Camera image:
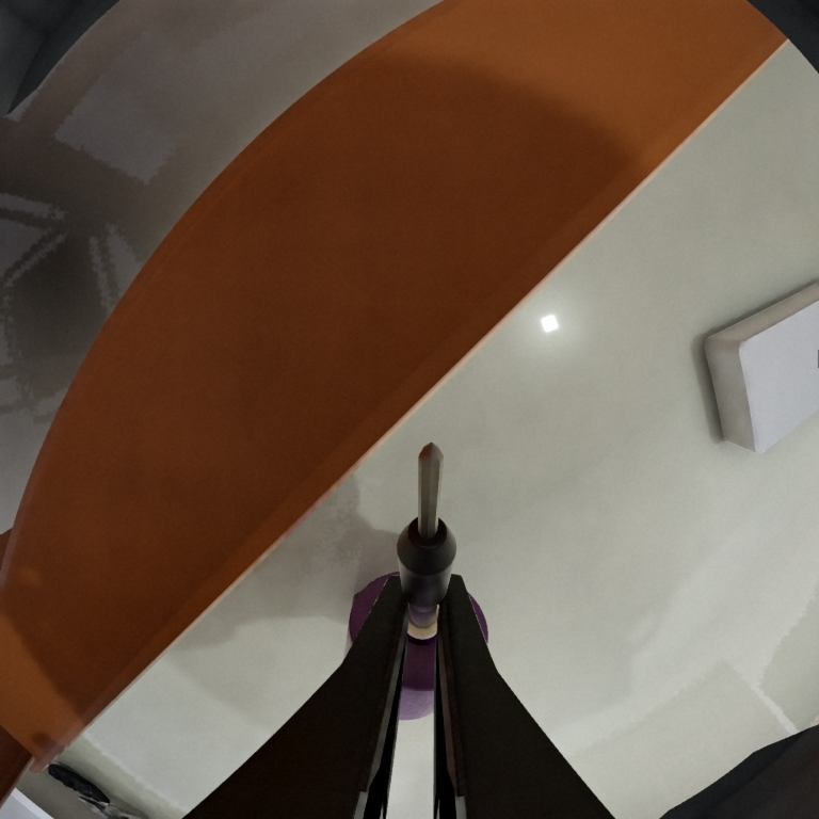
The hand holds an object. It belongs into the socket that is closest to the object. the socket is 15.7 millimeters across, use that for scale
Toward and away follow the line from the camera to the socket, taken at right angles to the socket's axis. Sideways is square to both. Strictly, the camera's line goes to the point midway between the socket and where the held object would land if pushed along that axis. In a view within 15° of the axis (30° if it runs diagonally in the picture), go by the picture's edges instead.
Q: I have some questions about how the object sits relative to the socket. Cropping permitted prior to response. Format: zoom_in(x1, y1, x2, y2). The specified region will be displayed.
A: zoom_in(340, 520, 510, 690)
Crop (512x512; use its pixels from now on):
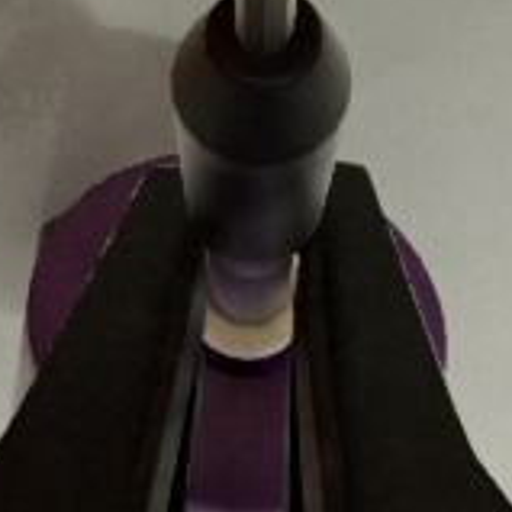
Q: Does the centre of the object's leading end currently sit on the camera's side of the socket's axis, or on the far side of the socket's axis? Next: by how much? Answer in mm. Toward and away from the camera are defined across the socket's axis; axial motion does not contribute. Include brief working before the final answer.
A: Leading end at [248, 305], socket at [244, 316]
Gap along the axis ≈ 3.0 mm
Pushed straight in, it lands at [243, 317]
Its miss has a component of 1.1 px towards the camera
Scale that way ≈ 7.43 px/mm
Offset = 1.1 / 7.43 = 0.1 mm
=> 0.1 mm to the camera's side
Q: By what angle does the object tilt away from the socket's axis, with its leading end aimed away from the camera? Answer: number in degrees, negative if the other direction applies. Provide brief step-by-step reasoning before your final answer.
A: If it were straight, the object would be seen about 30° from end-on
It's seen about 8° from end-on
Its tail end leans 30 - 8 = 22° towards the camera, so its leading end points away from the camera
=> +22
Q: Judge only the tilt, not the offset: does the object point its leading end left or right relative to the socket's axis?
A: right
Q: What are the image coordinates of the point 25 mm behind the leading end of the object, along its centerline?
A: [250, 269]
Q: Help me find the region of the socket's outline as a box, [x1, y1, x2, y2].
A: [174, 258, 312, 377]
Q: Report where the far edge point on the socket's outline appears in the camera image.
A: [268, 264]
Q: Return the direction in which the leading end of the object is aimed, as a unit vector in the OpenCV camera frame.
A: [0.02, 0.61, 0.79]
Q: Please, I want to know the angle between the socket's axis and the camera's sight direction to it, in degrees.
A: 30
